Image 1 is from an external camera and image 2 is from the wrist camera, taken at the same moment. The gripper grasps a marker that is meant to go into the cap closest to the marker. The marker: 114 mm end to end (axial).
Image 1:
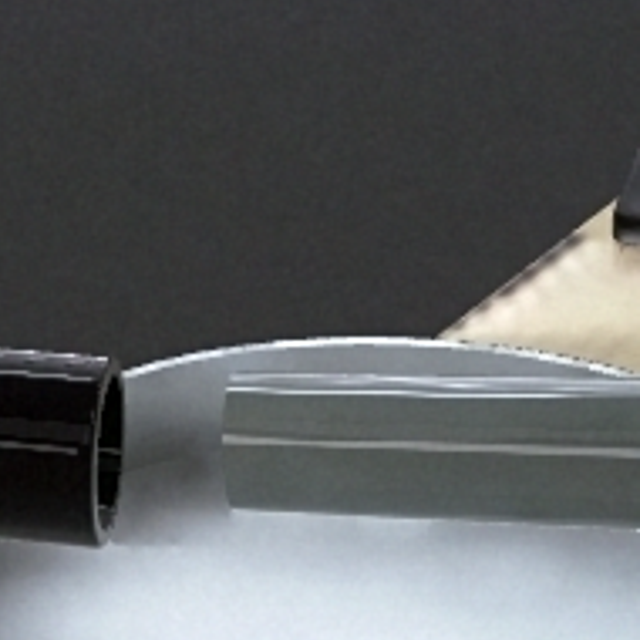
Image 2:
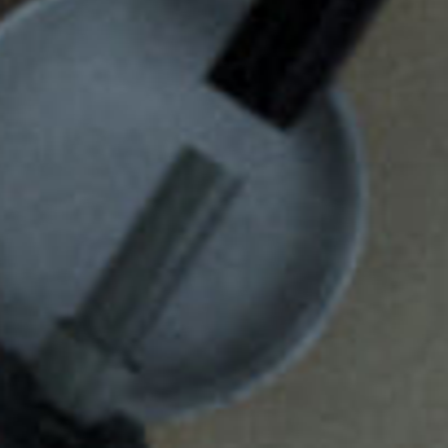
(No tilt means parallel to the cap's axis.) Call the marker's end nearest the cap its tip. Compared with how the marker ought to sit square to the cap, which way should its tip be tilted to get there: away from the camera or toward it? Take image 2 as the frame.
Toward it
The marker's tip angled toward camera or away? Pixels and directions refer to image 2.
away
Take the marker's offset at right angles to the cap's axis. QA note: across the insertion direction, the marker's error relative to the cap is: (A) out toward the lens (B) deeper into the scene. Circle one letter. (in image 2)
A
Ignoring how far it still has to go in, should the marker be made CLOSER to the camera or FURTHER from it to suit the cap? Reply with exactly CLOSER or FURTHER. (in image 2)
FURTHER
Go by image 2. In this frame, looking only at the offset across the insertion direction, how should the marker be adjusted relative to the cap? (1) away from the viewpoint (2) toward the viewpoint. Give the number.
1
